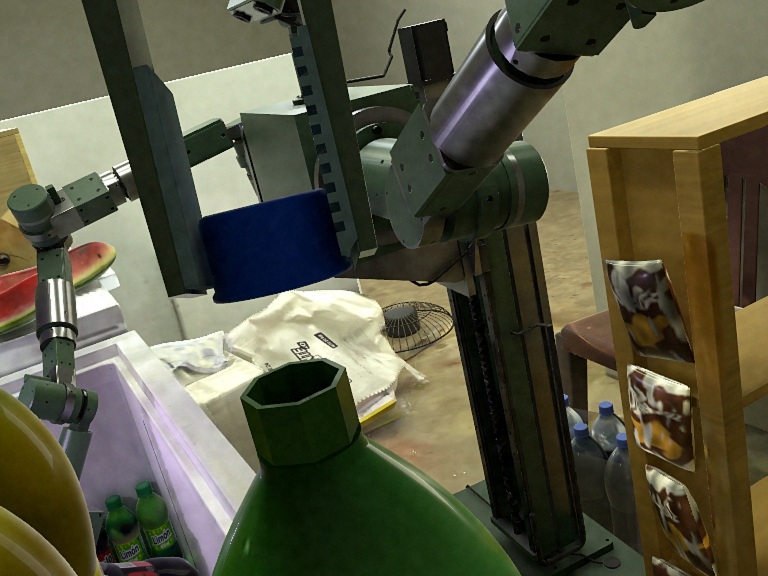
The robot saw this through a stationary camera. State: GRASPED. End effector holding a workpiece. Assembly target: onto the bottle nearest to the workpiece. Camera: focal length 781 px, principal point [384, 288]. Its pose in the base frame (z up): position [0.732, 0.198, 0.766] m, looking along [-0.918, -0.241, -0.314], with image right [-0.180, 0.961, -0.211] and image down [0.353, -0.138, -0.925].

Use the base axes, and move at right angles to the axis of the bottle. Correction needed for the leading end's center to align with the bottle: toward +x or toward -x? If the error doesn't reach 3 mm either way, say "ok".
ok

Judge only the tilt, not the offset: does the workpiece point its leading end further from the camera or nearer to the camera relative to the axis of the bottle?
Nearer

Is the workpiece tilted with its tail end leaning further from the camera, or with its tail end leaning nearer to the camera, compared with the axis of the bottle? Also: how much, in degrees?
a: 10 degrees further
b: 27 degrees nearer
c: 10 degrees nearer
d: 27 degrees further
a

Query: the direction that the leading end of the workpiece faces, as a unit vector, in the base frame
[0.17, 0.06, -0.98]

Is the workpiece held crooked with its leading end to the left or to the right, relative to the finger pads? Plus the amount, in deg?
Right, 1 degree

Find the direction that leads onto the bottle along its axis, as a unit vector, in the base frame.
[0.00, 0.00, -1.00]

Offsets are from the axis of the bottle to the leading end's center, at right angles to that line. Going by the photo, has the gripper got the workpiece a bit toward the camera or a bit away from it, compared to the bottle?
A bit toward the camera, 2.0 mm.

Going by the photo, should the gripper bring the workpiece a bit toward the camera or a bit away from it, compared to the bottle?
A bit away from the camera, 2.0 mm.

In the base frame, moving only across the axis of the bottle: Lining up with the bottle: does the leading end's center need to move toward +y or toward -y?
-y

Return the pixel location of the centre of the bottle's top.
[293, 382]

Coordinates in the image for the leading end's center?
[283, 283]

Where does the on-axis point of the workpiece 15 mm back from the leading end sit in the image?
[266, 217]

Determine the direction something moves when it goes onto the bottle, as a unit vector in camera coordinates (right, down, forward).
[0.21, 0.93, 0.31]

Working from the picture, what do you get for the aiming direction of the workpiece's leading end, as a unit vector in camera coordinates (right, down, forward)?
[0.23, 0.96, 0.14]

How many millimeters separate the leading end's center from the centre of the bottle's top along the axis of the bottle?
24.3 mm

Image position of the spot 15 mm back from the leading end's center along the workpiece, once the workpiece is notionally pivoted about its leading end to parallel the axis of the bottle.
[266, 219]

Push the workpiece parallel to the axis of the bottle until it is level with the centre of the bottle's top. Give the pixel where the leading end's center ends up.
[310, 380]
